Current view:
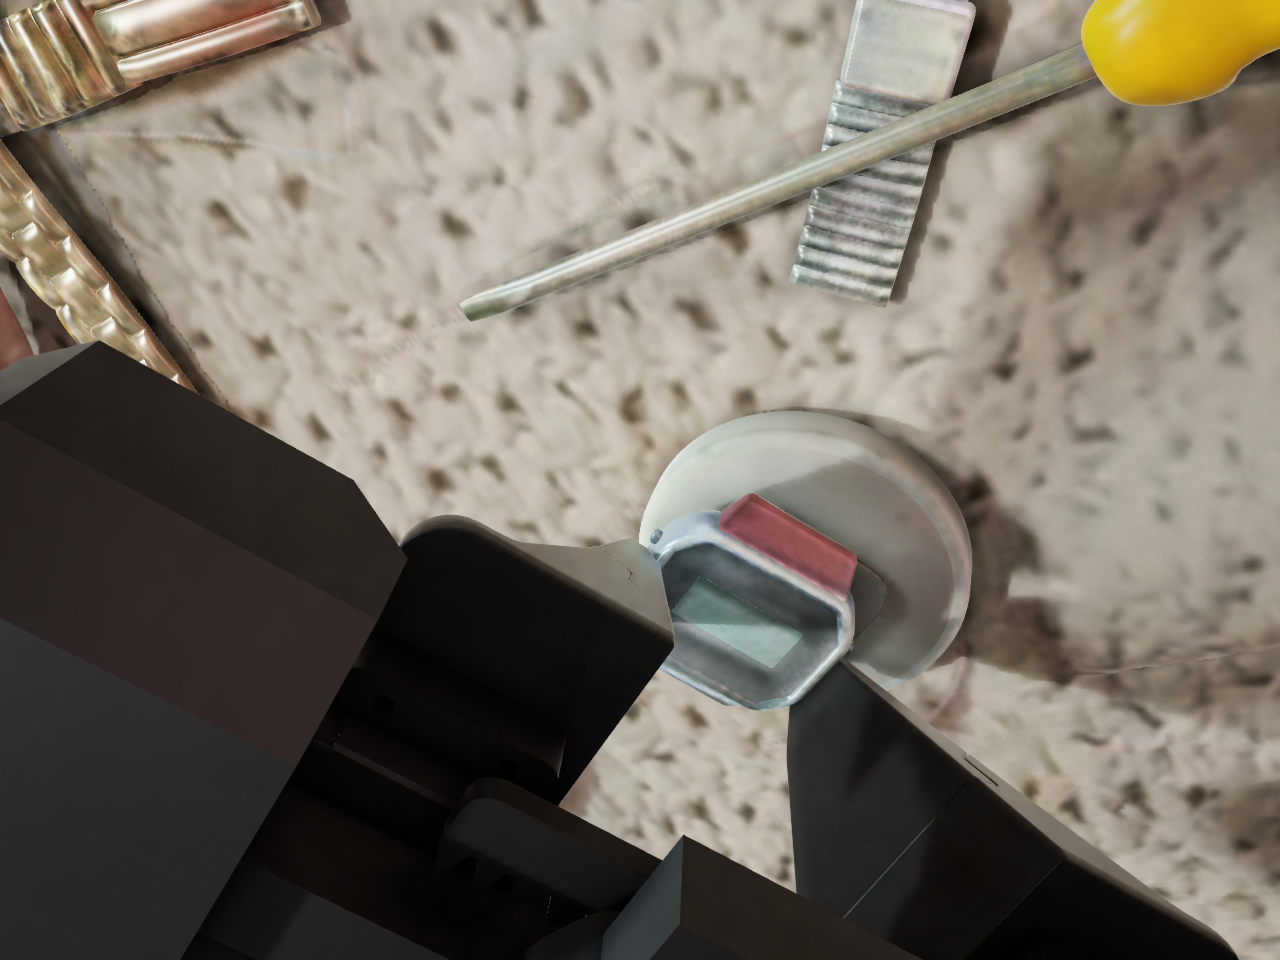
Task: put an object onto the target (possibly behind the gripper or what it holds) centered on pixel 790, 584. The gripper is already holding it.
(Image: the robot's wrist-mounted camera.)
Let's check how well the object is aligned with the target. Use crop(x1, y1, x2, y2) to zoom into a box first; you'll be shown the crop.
crop(490, 380, 920, 810)
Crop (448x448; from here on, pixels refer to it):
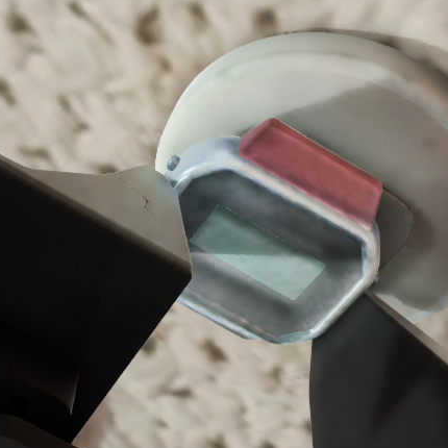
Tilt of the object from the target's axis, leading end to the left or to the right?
Left
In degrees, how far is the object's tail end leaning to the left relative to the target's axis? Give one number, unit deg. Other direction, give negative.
-7
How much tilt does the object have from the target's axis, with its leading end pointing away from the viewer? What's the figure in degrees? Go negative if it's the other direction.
2
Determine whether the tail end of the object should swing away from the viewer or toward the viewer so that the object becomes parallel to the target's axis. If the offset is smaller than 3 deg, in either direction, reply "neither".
neither
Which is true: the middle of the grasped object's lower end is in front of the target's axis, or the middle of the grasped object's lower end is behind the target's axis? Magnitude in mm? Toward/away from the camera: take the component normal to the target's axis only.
0.9 mm in front
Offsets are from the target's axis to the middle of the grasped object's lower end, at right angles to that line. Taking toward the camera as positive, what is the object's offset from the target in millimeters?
0.9 mm
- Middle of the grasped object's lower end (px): (258, 228)
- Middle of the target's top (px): (313, 212)
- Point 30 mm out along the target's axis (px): (277, 338)
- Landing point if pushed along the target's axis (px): (269, 194)
